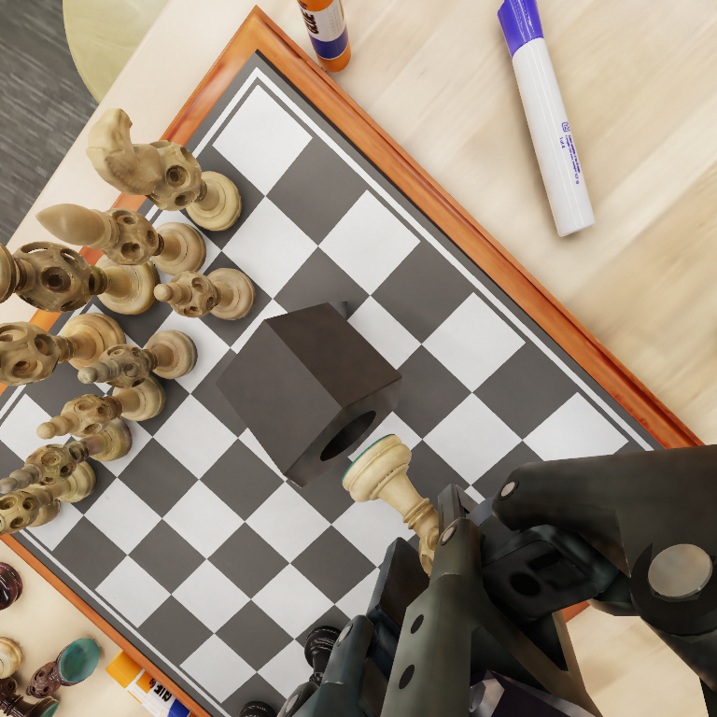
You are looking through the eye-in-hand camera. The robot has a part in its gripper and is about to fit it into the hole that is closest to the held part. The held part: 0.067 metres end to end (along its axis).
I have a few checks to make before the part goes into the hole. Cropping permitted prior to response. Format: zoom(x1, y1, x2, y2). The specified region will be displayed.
zoom(300, 370, 480, 550)
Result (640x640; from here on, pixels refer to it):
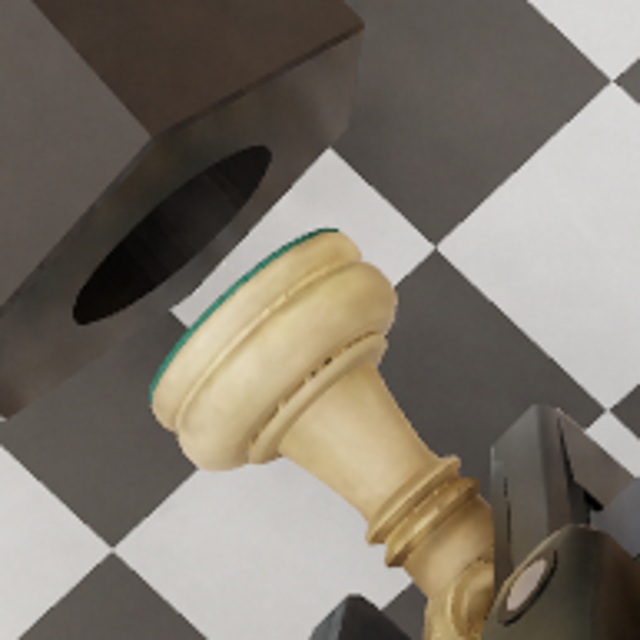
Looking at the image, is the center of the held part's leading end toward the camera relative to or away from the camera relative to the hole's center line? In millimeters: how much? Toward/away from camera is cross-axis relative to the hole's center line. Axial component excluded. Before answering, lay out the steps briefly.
Leading end at (246, 315), hole at (177, 233)
Gap along the axis ≈ 11.8 mm
Pushed straight in, it lands at (175, 233)
Its miss has a component of 1.5 px toward the camera
Scale that way ≈ 2.15 px/mm
Offset = 1.5 / 2.15 = 0.7 mm
=> 0.7 mm toward
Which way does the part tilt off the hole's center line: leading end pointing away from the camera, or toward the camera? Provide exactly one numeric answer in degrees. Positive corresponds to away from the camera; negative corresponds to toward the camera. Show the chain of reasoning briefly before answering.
If it were straight, the part would be seen about 81° from end-on
It's seen about 75° from end-on
Its back end leans 81 - 75 = 6° toward the camera, so its leading end points away from the camera
=> +6
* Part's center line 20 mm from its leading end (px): (377, 465)
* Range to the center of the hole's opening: 15.1 cm
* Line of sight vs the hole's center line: 77°
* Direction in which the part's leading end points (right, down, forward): [-0.64, -0.62, 0.46]
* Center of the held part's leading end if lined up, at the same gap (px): (247, 316)
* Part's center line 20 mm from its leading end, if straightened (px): (377, 468)
